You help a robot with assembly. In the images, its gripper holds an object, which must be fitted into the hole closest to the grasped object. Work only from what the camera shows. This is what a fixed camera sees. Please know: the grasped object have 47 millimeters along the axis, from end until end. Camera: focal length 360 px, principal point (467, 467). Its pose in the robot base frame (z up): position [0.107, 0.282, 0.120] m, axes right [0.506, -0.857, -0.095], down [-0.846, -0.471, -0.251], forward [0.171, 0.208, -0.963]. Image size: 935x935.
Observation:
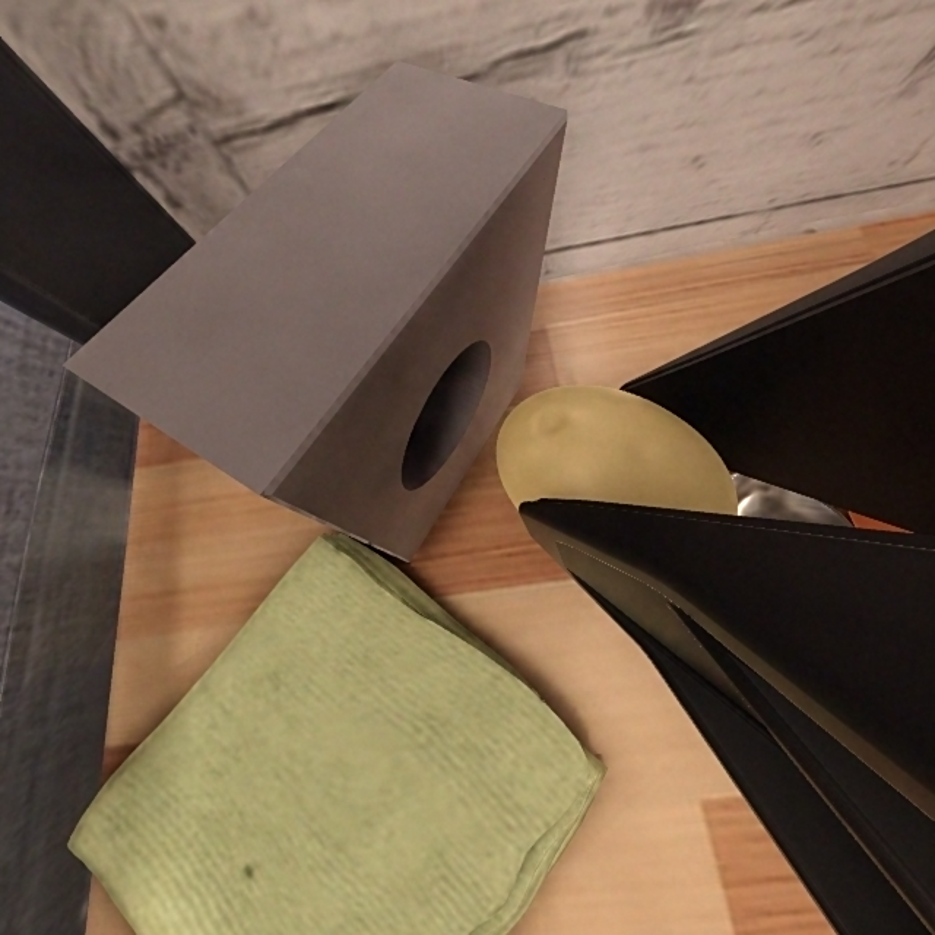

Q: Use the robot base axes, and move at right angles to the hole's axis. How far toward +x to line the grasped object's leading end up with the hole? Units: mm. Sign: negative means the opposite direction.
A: -3

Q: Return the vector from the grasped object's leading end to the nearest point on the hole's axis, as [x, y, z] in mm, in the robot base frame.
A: [-2.8, 0.0, -4.9]

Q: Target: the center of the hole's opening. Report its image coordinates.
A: (450, 418)

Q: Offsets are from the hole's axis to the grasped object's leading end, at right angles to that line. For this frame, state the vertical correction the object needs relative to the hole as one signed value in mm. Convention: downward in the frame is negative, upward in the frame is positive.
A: -4 mm

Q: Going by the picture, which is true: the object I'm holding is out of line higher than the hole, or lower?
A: higher

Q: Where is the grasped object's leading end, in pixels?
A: (503, 423)

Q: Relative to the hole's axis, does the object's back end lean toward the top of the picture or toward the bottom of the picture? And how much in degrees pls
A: 0°

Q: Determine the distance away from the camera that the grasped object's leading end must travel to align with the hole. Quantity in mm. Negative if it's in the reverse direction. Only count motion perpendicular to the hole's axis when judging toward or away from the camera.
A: 4

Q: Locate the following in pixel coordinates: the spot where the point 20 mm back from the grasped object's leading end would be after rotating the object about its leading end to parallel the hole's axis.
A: (597, 471)

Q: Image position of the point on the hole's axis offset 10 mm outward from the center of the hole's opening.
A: (490, 439)

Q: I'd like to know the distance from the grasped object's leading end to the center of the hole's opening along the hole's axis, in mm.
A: 12 mm

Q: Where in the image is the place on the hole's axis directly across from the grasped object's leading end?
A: (496, 443)

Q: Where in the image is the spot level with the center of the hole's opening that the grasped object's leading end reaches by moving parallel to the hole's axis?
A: (453, 398)

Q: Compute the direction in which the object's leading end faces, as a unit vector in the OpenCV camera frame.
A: [-0.88, -0.46, 0.04]

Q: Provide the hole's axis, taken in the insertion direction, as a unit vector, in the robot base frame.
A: [0.00, 1.00, 0.00]

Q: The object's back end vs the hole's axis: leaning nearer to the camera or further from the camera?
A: Further

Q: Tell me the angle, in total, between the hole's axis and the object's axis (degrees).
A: 10°
